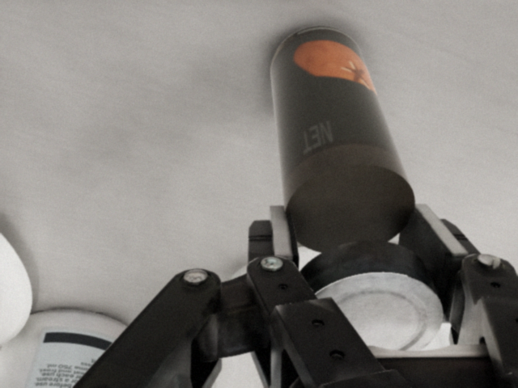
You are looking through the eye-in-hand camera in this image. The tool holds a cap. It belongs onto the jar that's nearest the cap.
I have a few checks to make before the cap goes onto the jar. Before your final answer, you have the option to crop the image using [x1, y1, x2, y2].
[200, 60, 480, 340]
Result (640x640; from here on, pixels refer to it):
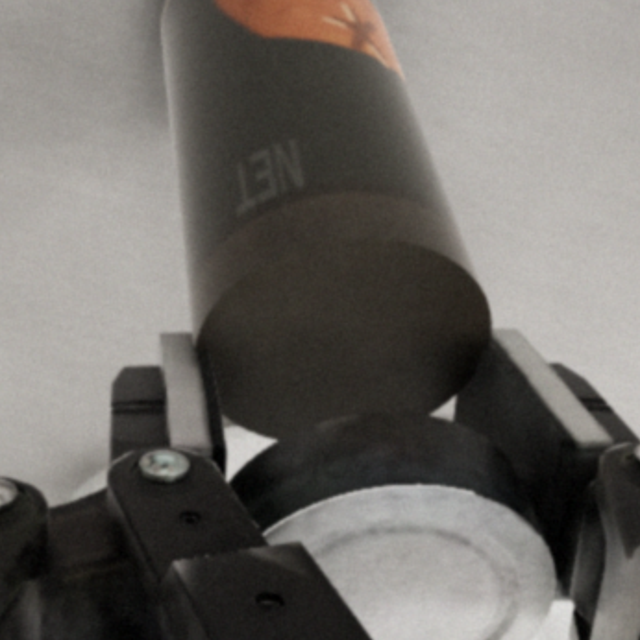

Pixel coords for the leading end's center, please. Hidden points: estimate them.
(364, 528)

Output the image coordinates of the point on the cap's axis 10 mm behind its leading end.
(380, 591)

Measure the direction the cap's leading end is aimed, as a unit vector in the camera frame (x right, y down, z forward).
[-0.04, -0.60, 0.80]

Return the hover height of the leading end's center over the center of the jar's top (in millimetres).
22

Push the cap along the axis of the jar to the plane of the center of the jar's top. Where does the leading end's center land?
(336, 398)

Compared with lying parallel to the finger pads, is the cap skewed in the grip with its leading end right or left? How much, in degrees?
0.7° left

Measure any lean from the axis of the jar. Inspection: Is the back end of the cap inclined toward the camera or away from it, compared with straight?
The back end is inclined 6.7° toward the camera.

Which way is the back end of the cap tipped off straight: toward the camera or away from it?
The back end is tipped toward the camera.

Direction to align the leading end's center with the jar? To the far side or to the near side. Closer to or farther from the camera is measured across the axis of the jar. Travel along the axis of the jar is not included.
Near side

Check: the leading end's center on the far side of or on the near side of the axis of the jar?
Far side
